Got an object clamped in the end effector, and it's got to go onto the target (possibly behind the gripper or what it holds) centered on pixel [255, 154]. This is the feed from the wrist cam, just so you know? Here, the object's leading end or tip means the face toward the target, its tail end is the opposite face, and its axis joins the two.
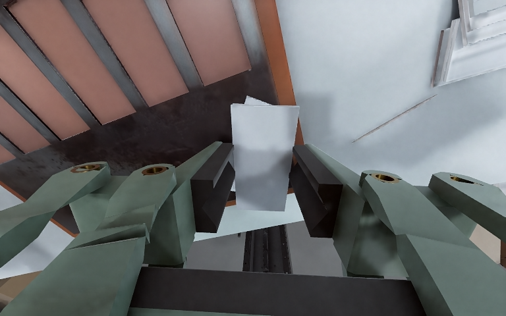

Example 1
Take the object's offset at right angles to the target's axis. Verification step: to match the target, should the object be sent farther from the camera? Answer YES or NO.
YES
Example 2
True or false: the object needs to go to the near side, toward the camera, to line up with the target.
False
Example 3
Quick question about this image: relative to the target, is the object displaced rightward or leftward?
It's displaced rightward.
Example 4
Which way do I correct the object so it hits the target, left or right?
left
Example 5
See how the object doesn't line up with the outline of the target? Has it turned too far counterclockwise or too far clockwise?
counterclockwise
